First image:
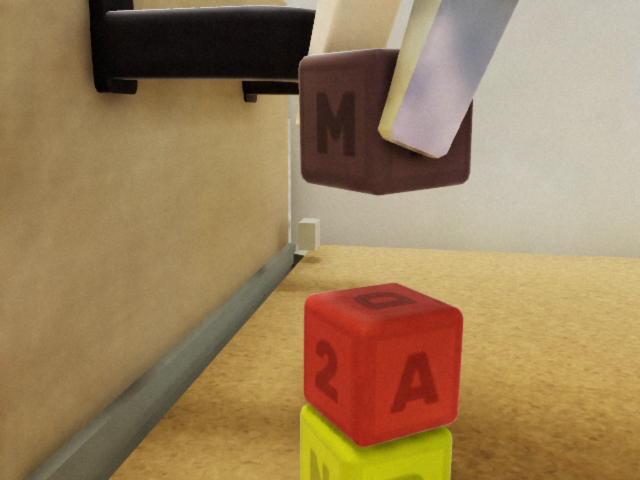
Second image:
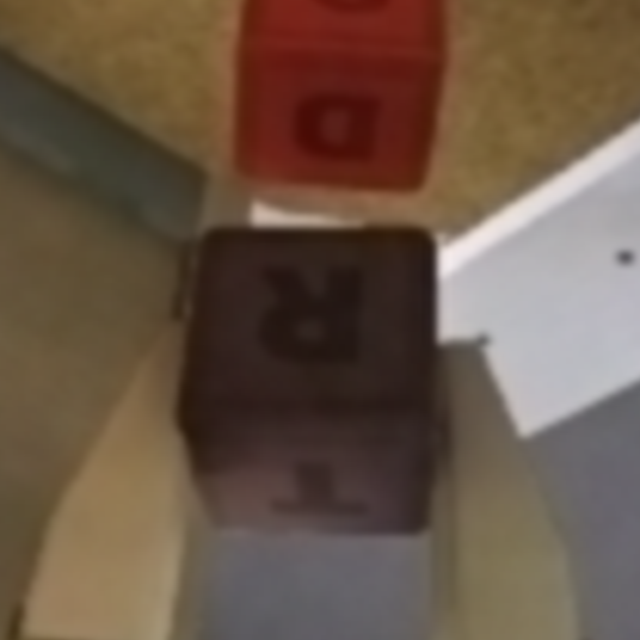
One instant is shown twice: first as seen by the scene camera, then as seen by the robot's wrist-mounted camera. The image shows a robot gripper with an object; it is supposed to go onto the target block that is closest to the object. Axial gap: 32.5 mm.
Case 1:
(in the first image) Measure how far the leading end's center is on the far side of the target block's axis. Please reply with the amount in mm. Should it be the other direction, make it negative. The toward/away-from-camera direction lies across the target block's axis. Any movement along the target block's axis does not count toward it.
0.1
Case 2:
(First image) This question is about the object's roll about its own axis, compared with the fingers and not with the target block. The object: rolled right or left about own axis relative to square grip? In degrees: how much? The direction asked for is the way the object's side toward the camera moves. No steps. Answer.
Right, 6 deg
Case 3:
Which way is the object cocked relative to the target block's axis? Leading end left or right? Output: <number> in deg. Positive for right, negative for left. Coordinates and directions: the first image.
1
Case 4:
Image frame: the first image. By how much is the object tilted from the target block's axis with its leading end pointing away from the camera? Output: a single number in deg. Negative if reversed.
2
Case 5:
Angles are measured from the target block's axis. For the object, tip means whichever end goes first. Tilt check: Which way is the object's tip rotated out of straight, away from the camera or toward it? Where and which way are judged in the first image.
The tip is rotated 2° away from the camera.
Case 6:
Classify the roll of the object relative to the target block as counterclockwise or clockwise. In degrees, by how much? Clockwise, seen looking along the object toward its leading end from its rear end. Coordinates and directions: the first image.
Counterclockwise, 7 deg
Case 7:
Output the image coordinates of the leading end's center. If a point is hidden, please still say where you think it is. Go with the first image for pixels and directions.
[383, 184]
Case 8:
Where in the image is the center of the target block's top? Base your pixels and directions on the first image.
[381, 299]
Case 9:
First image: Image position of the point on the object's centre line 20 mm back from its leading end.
[384, 109]
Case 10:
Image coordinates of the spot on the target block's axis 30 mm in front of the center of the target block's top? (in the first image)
[384, 193]
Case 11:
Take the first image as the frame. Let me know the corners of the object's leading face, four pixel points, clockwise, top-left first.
[299, 183], [388, 174], [471, 185], [377, 198]
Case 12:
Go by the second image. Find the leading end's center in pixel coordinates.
[323, 285]
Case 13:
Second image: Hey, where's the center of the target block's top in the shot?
[335, 128]
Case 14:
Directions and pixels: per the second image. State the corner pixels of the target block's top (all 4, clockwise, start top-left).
[240, 49], [444, 67], [420, 200], [236, 184]
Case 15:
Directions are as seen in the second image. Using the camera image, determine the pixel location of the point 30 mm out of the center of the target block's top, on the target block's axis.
[325, 272]
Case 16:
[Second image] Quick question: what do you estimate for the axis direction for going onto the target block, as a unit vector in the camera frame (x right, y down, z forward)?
[0.13, -0.74, 0.66]
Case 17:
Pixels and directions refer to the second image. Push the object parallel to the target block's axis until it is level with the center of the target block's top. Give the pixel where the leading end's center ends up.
[333, 129]
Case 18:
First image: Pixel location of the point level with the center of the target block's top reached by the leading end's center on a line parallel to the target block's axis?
[380, 299]
